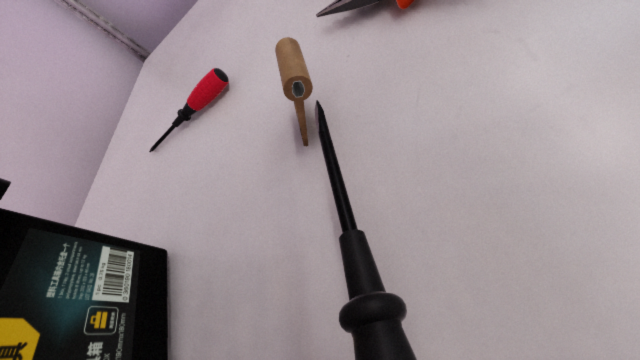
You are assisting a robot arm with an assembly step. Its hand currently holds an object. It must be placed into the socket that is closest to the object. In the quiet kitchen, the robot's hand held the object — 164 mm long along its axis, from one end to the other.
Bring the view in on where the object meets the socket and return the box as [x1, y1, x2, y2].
[240, 20, 390, 170]
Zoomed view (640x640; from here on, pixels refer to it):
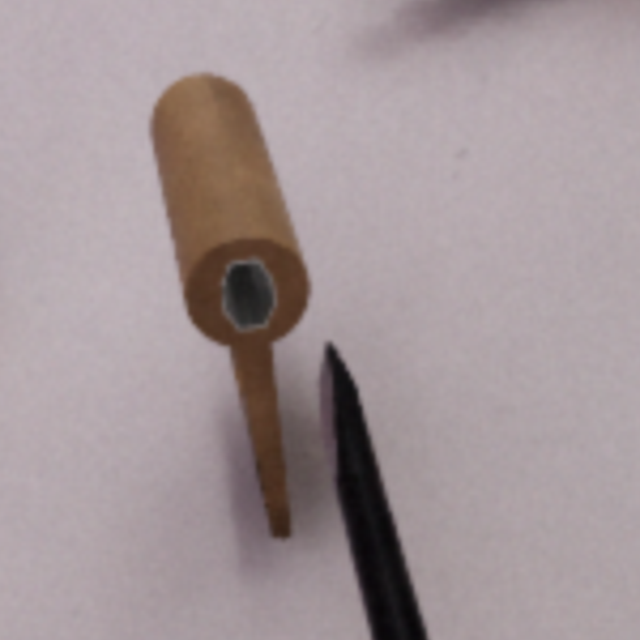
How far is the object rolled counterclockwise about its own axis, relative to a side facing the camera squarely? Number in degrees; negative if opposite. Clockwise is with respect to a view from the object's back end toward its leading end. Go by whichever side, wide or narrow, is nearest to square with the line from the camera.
-24
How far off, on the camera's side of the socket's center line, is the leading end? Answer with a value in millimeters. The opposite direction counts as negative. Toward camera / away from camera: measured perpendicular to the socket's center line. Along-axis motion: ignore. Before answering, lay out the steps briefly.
Leading end at (325, 362), socket at (248, 295)
Gap along the axis ≈ 27.3 mm
Pushed straight in, it lands at (282, 224)
Its miss has a component of 58.2 px closer to the camera
Scale that way ≈ 7.32 px/mm
Offset = 58.2 / 7.32 = 8.0 mm
Answer: 8.0
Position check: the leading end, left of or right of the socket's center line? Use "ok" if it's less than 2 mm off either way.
Right
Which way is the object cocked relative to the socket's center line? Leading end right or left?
Right
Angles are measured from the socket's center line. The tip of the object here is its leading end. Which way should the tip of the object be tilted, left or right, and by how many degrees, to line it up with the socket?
Left, 2 degrees
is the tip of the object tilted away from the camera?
yes
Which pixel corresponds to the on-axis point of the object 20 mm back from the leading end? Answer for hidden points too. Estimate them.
(357, 480)
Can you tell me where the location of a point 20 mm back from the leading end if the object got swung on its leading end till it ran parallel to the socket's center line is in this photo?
(366, 490)
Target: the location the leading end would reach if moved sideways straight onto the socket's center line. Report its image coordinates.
(285, 435)
